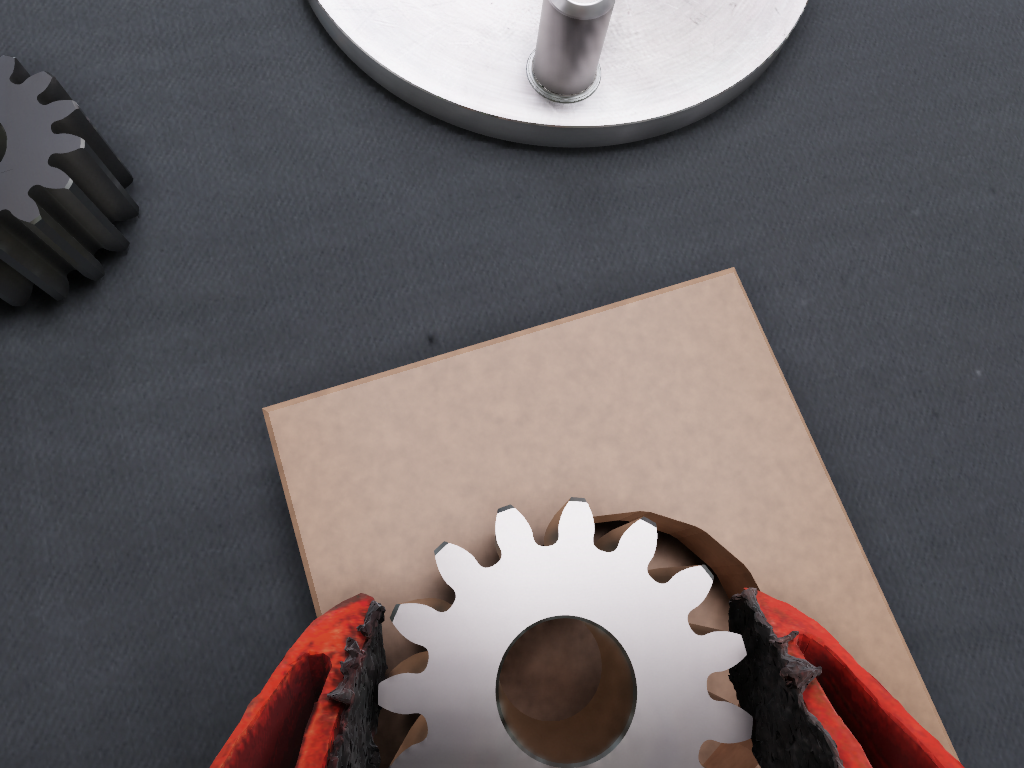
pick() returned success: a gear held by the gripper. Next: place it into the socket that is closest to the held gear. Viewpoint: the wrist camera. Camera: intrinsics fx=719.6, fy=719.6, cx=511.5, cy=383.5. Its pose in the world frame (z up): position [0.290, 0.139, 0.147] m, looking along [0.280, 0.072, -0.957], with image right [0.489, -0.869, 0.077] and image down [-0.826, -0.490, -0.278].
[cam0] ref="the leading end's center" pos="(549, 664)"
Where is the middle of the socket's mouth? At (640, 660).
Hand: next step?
Tilt the gear's tail end 3° to the right, pivoting on its leading end. Shift the gear 14.1 mm to the right. Then guide it straight in.
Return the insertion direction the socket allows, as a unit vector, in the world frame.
[0.00, 0.00, -1.00]
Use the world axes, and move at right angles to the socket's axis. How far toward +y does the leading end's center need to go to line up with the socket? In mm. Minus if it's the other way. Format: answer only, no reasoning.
-12.2
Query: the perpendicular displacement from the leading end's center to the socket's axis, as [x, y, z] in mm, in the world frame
[7.1, -12.2, 0.0]
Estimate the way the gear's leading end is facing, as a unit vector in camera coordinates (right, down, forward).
[-0.02, 0.26, 0.96]
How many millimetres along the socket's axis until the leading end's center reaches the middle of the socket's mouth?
Unclear from nearly end-on: roughly 0 to 7 mm. A look from the side would help.
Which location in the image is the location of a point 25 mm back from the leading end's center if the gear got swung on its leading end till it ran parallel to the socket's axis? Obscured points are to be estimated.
(578, 685)
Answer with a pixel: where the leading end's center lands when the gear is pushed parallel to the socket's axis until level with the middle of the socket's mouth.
(546, 662)
